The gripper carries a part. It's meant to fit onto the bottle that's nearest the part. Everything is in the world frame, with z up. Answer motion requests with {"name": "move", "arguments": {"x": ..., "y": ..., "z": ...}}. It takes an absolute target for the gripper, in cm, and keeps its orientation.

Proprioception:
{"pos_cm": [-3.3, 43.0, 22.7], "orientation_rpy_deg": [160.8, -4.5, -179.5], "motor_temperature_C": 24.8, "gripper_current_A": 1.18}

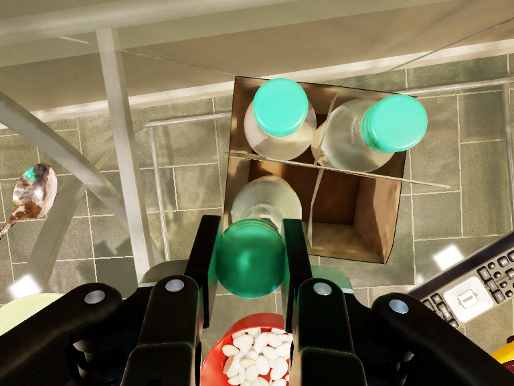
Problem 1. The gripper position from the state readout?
[-3.3, 43.0, 22.7]
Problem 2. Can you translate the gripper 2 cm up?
{"name": "move", "arguments": {"x": -3.3, "y": 43.0, "z": 24.7}}
